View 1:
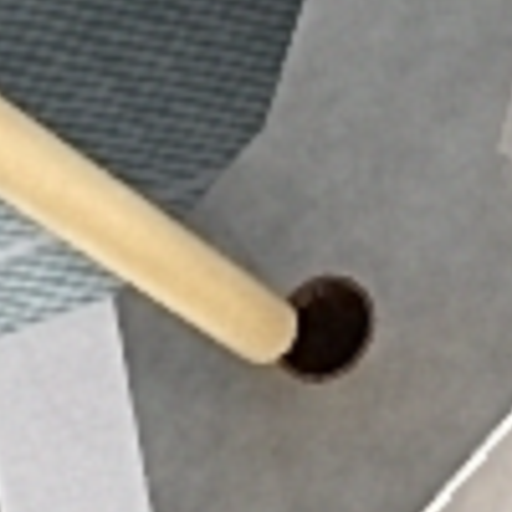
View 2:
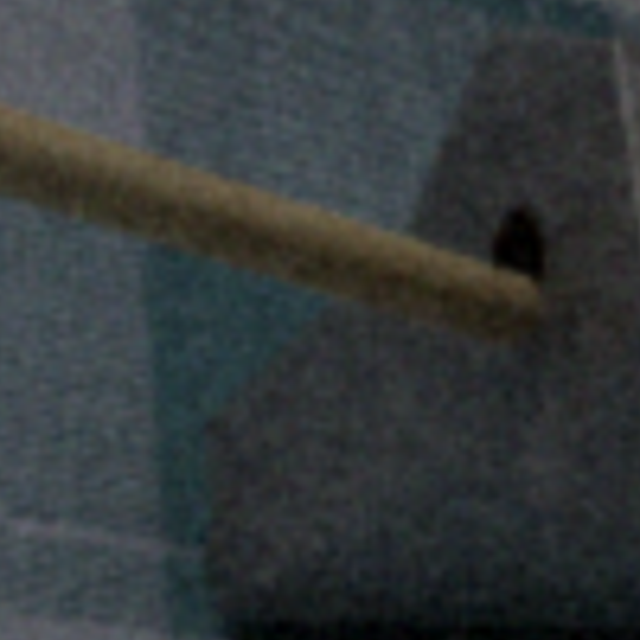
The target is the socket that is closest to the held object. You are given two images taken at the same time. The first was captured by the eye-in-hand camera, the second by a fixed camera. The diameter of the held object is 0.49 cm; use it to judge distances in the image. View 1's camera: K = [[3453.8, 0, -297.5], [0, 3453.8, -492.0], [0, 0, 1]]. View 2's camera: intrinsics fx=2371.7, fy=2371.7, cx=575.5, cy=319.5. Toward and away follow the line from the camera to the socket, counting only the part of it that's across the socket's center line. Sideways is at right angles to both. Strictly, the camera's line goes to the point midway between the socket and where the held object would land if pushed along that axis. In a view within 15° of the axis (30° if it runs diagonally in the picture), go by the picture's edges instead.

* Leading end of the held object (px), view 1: (265, 328)
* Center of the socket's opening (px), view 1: (323, 328)
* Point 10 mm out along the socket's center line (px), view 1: (252, 268)
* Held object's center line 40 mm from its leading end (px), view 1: (12, 155)
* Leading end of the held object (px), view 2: (523, 315)
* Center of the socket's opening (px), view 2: (516, 263)
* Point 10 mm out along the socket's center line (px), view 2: (381, 249)
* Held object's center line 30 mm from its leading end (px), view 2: (109, 184)
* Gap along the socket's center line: 0.4 mm
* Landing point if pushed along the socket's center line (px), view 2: (529, 315)
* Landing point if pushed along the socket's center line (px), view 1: (268, 331)
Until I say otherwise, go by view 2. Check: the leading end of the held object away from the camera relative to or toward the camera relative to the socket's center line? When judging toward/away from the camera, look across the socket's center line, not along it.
Toward
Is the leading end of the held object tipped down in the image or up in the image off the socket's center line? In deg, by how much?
Down, 10.8°
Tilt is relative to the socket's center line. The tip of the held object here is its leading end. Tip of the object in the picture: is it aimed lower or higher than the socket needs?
lower
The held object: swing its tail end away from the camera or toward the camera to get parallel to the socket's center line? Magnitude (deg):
Away, 2.6°
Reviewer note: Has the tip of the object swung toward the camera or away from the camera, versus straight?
The tip has swung 2.6° away from the camera.
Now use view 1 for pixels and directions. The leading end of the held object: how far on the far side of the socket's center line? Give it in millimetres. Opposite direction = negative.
3.3
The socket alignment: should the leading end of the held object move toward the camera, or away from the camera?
Toward
